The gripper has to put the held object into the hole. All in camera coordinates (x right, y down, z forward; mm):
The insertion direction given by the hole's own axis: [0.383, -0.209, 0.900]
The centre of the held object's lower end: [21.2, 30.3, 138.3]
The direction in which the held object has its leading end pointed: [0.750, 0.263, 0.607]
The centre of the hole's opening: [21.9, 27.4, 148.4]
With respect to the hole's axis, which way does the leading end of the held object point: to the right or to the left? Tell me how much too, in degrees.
29 degrees right
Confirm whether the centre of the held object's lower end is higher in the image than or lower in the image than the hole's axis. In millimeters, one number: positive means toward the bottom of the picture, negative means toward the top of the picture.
1
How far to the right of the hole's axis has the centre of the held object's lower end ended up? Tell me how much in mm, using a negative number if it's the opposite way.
3
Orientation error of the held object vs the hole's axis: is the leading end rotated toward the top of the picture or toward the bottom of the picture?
Down
